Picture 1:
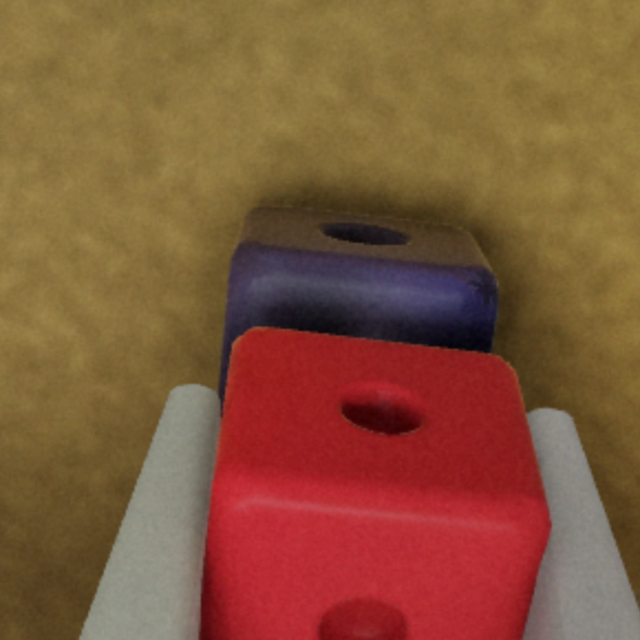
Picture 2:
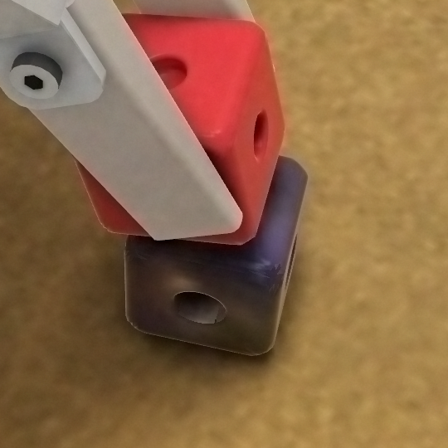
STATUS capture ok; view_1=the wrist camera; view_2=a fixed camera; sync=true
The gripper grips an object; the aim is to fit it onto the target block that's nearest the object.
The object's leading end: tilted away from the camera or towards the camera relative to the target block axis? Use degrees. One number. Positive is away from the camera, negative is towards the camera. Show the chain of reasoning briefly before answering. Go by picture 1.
If it were straight, the object would be seen about 21° from end-on
It's seen about 34° from end-on
Its rear end leans 34 - 21 = 13° away from the camera, so its leading end points towards the camera
Answer: -13
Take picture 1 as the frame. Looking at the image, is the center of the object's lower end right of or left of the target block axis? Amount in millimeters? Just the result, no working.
0.2 mm right
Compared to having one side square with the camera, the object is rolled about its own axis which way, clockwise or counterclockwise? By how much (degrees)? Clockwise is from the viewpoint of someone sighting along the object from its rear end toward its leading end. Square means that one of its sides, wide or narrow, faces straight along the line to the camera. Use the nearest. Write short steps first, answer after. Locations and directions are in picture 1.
Across its leading end, its midline runs from (225, 434) to (488, 464)
Square to the camera, that would run from (225, 453) to (490, 446)
So it's rolled about 10° clockwise
Answer: 10 degrees clockwise
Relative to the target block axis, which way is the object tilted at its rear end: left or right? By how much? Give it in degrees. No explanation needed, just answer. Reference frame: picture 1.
1 degree left
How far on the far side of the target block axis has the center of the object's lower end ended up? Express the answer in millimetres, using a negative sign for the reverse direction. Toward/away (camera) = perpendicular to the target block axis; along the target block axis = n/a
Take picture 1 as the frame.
+5.0
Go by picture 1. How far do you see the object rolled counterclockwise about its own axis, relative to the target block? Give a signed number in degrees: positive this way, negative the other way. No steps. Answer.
-1
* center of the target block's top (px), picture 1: (352, 394)
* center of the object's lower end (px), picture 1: (357, 449)
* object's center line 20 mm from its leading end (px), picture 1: (360, 552)
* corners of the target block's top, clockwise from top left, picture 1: (234, 253), (500, 282), (463, 526), (210, 501)
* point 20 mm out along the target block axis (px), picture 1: (356, 452)
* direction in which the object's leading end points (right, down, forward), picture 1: [-0.01, -0.48, 0.88]
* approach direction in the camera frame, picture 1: [-0.02, -0.28, 0.96]
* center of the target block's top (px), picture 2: (219, 200)
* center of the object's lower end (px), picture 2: (196, 181)
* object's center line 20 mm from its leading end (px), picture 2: (177, 118)
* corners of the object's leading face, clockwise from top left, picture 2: (144, 117), (288, 128), (253, 250), (101, 235)
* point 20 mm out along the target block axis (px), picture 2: (223, 141)
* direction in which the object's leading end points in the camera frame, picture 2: [0.13, 0.59, 0.80]
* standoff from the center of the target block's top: 6.4 mm
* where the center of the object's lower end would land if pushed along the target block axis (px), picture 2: (196, 199)
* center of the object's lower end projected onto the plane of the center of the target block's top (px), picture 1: (356, 431)
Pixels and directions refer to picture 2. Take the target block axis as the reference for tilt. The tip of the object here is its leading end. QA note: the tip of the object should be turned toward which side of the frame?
Left
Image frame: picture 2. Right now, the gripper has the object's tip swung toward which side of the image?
Right
